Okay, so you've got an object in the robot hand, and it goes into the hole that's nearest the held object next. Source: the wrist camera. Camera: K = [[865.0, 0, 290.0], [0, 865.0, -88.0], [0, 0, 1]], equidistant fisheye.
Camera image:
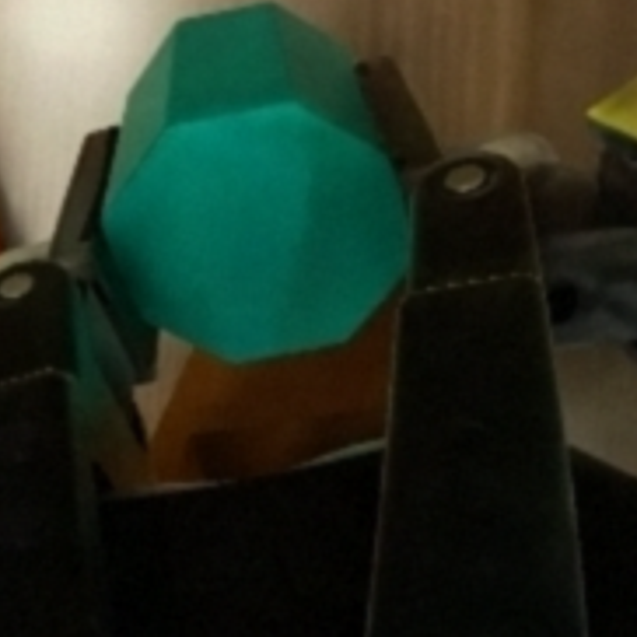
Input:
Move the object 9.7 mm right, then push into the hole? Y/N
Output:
No. That move goes the wrong way. Tilt the object's tail end 15 degrees away from the camera, pivoting on its leading end. Turn it 8 degrees clockwise, as seen from its tail end. Move the object 9.7 mm left. Then slide it straight in.

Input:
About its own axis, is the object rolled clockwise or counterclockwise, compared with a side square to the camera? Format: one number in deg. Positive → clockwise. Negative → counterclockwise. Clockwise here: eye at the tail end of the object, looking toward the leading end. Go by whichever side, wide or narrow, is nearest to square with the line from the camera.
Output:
4
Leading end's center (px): (279, 272)
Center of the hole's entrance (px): (281, 487)
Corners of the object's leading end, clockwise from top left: (218, 217), (322, 196), (357, 341), (222, 367)
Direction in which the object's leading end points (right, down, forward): [0.19, 0.96, 0.22]
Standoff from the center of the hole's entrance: 39.4 mm
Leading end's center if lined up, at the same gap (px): (218, 288)
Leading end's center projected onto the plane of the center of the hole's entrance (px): (337, 472)
